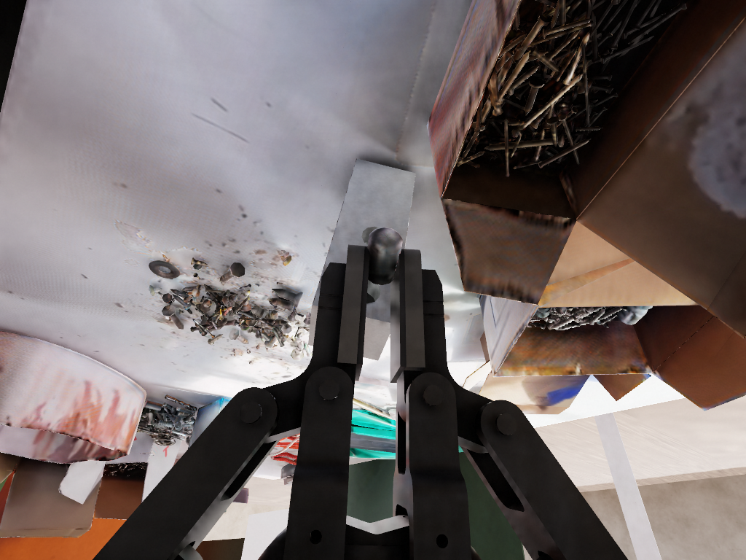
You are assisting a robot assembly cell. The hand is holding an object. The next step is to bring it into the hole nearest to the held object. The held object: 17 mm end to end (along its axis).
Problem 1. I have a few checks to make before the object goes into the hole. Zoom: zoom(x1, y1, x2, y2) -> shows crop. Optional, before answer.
zoom(290, 230, 470, 410)
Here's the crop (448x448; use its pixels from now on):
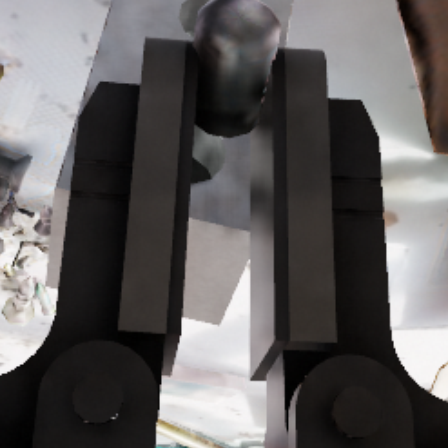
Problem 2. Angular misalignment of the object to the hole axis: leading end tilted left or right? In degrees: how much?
5 degrees right
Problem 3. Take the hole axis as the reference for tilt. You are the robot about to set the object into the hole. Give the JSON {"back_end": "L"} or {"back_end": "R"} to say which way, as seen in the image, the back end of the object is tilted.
{"back_end": "L"}
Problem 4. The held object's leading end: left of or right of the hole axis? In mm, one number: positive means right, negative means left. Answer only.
3.4
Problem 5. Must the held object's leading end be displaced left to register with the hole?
Yes
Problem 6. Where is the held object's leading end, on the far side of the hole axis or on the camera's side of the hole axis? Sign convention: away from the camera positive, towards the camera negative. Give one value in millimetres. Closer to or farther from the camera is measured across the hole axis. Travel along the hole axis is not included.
-9.4
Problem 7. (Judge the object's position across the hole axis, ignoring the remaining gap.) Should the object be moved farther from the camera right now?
Yes
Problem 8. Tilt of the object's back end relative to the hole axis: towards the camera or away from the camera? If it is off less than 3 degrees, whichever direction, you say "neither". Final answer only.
neither
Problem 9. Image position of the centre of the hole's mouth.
[186, 149]
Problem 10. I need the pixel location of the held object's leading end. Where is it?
[224, 105]
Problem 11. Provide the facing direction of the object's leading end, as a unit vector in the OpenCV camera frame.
[-0.08, 0.58, 0.81]
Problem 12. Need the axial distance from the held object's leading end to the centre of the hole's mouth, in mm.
25.1
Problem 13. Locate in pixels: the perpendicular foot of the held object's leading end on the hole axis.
[215, 47]
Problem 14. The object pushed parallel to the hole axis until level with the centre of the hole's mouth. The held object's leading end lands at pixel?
[193, 204]
